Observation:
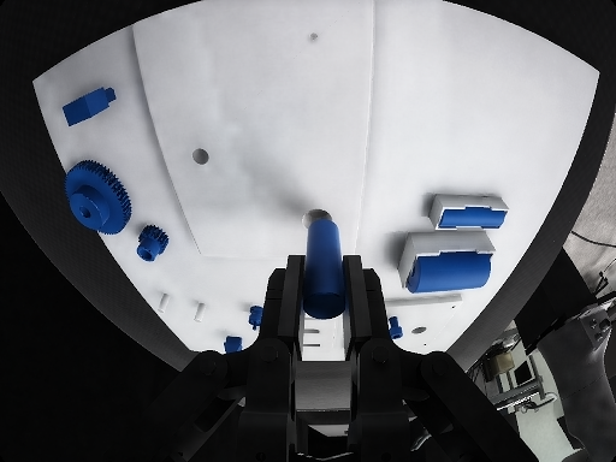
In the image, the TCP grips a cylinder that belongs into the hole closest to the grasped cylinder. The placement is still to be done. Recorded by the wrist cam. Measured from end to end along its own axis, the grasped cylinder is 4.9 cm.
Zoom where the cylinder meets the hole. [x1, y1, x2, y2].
[240, 160, 420, 340]
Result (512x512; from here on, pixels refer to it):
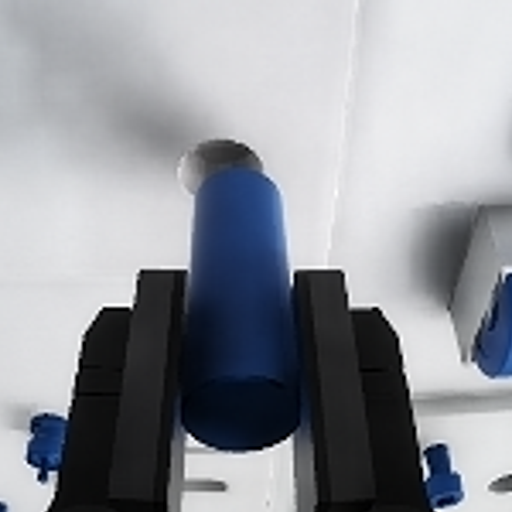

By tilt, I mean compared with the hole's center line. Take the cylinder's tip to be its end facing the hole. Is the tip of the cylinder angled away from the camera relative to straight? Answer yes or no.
yes

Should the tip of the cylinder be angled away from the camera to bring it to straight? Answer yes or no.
no

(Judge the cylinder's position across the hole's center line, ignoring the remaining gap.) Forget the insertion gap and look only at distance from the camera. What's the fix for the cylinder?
Move it away from the camera.
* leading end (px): (238, 204)
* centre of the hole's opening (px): (221, 173)
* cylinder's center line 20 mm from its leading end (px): (239, 275)
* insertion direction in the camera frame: [0.03, -0.67, 0.74]
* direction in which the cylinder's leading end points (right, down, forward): [0.04, -0.56, 0.83]
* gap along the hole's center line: 14.5 mm
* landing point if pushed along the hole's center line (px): (237, 154)
